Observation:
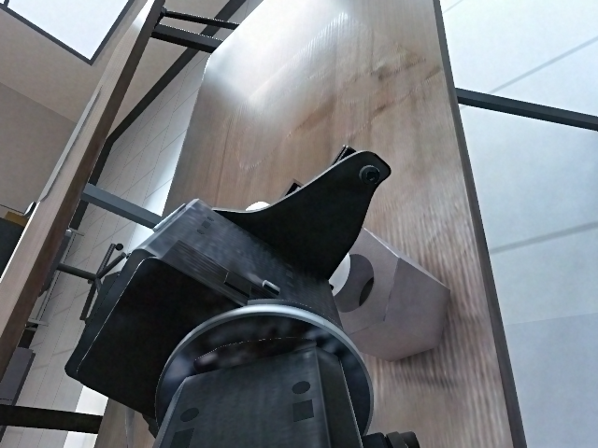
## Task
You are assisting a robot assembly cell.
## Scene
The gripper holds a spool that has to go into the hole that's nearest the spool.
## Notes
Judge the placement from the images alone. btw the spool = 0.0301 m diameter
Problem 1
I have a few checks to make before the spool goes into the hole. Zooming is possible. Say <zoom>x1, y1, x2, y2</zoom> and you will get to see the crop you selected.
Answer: <zoom>260, 220, 380, 340</zoom>
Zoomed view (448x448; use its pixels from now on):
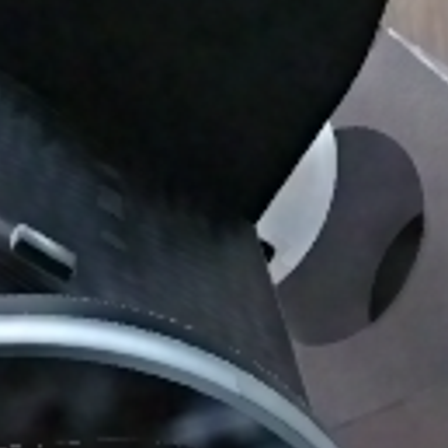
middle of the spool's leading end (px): [248, 190]
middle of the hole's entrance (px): [330, 233]
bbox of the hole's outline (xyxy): [245, 126, 424, 345]
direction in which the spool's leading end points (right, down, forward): [0.71, 0.39, 0.59]
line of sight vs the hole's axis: 43 degrees
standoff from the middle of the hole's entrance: 15 mm
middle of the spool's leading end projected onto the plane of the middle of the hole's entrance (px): [319, 226]
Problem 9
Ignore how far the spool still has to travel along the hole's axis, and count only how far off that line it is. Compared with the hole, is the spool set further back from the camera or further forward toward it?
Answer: Further back
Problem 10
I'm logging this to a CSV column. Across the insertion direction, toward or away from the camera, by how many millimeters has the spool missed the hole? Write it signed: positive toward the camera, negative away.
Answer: -2
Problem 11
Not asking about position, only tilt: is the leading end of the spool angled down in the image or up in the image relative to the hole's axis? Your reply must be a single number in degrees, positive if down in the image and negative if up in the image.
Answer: -1
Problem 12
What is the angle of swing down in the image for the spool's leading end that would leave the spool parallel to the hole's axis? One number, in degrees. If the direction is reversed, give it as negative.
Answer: 1
